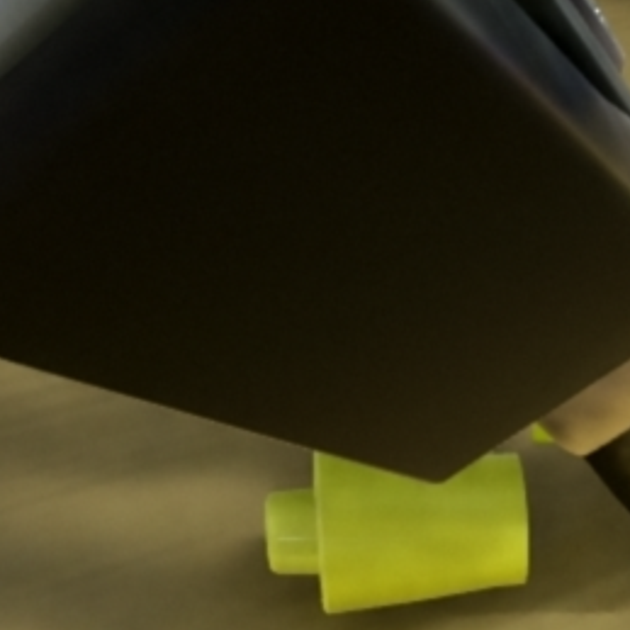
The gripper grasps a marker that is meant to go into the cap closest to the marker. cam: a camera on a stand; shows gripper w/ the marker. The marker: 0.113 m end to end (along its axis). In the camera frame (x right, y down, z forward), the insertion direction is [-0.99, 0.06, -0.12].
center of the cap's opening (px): (519, 518)
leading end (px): (532, 424)
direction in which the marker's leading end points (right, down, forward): [-0.98, 0.01, -0.18]
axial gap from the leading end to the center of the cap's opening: 2 mm
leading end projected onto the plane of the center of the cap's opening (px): (516, 424)
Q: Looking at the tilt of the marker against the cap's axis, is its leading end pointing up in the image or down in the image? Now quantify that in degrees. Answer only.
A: 3.1 degrees up
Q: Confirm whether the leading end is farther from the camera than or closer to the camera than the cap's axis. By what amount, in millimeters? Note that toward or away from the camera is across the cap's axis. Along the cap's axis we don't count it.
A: Can't tell exactly from this view: somewhere between 8 mm closer and 3 mm farther. A closer look or another angle would help.
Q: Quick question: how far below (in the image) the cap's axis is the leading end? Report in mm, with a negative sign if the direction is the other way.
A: -10
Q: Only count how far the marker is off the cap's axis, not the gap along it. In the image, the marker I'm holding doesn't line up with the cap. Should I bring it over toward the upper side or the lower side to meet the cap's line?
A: lower
